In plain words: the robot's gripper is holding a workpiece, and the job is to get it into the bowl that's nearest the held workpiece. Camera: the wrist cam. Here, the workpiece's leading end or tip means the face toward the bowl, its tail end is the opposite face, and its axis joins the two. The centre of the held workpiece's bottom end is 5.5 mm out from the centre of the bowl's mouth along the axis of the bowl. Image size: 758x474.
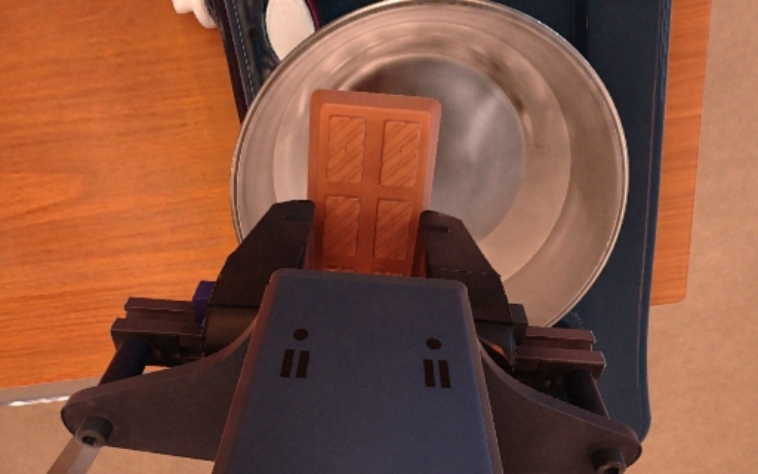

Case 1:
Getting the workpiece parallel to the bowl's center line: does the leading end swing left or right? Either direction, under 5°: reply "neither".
neither

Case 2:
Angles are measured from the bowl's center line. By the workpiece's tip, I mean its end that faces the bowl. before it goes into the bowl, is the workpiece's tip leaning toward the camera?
no

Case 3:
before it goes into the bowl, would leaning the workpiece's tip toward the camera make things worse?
no

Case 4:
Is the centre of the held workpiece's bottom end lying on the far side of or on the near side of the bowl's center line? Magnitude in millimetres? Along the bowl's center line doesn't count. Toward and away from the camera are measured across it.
2 mm to the near side

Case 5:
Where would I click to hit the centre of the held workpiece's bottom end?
(367,213)

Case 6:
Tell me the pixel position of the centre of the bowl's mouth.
(427,209)

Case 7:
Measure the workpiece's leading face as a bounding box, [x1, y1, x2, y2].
[303, 87, 442, 320]

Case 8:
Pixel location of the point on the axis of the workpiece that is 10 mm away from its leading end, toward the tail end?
(366,225)

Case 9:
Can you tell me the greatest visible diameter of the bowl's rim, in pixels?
384

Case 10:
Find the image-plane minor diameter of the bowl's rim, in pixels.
354

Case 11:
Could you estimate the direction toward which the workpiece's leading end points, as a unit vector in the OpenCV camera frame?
[-0.01, -0.36, 0.93]

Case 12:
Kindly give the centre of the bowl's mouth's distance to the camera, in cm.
15.9 cm

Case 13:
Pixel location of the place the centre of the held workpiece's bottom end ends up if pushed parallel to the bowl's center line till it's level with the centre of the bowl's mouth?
(367,207)
